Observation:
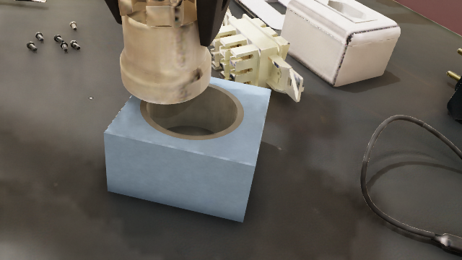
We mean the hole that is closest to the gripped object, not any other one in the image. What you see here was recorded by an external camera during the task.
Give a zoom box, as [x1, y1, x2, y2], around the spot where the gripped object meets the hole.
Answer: [40, 0, 250, 210]
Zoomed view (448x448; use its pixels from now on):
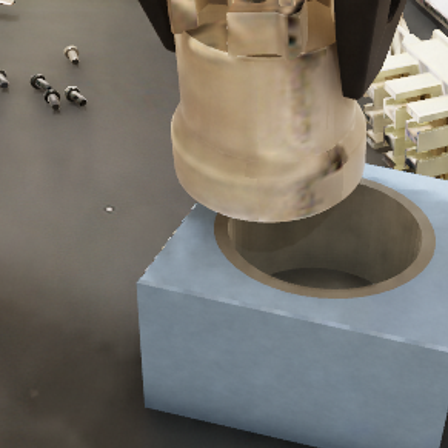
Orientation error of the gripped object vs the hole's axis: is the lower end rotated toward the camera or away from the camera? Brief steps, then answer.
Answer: Lower end at [271, 161]
30 mm back along its center line: [267, 38]
If it were straight, that would be at [277, 28]
The difference has a component of 8.7 px toward the camera
At about 2.0 px/mm, that's 8.7 / 2.0 = 4.4 mm
Its top leans asin(4.4 / 30) = 8° that way, so its lower end points away from the camera
Final answer: Away
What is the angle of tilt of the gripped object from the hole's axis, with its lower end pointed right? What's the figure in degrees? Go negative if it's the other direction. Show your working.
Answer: Lower end at [271, 161]
30 mm back along its center line: [267, 38]
If it were straight, that would be at [277, 28]
The difference has a component of 8.2 px left
At about 5.21 px/mm, that's 8.2 / 5.21 = 1.6 mm
Its top leans asin(1.6 / 30) = 3° that way, so its lower end points right
Final answer: 3
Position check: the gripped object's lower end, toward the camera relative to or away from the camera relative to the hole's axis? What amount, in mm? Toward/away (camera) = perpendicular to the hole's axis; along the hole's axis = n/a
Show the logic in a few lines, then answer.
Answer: Lower end at [271, 161], hole at [326, 228]
Gap along the axis ≈ 10.1 mm
Pushed straight in, it lands at [269, 201]
Its miss has a component of 23.2 px away from the camera
Scale that way ≈ 2.49 px/mm
Offset = 23.2 / 2.49 = 9.3 mm
Final answer: Away, 9.3 mm
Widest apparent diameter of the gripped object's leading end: 190 px
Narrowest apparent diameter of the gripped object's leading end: 118 px
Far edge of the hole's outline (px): [327, 178]
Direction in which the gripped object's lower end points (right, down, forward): [-0.09, 0.70, 0.71]
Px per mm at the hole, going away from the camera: 2.6
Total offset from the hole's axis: 15.9 mm
